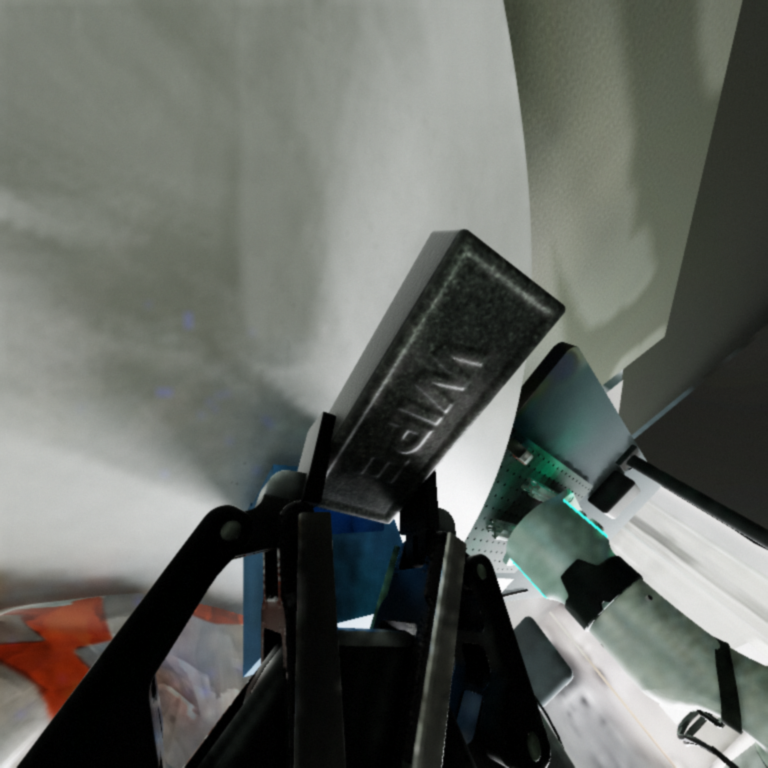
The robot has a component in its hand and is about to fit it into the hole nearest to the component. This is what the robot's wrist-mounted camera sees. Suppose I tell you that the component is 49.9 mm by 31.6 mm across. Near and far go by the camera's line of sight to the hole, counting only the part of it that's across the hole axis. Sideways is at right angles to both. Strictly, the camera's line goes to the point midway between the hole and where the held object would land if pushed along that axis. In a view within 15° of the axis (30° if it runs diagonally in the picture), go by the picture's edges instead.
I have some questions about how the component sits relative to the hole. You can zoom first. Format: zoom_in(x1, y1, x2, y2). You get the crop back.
zoom_in(90, 210, 520, 640)
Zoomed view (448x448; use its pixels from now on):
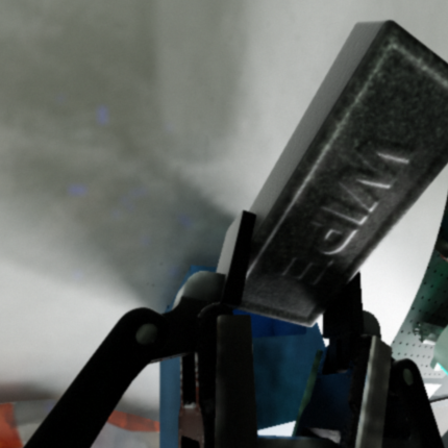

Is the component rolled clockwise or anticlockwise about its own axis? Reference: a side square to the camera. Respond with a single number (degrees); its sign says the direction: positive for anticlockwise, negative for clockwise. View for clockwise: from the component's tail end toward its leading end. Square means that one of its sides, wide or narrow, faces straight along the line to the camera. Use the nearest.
28

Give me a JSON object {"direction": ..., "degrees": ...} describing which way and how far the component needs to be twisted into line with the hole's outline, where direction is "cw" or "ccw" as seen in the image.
{"direction": "ccw", "degrees": 14}

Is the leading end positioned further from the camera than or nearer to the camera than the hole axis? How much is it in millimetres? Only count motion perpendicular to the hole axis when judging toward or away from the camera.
Nearer, 11 mm

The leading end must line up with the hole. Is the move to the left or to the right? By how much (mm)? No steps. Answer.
Right, 3 mm

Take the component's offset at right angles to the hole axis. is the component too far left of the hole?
yes

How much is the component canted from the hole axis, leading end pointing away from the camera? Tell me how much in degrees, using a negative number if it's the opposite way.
-3

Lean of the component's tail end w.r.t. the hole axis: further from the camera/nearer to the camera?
Further

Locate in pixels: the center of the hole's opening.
[262, 307]

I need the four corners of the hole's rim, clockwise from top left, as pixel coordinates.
[215, 279], [291, 284], [307, 334], [221, 339]

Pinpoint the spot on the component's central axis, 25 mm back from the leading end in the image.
[289, 256]

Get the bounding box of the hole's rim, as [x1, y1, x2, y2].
[215, 279, 307, 339]

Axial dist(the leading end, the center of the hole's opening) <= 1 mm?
No

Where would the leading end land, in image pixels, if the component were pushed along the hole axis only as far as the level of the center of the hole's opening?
[247, 316]
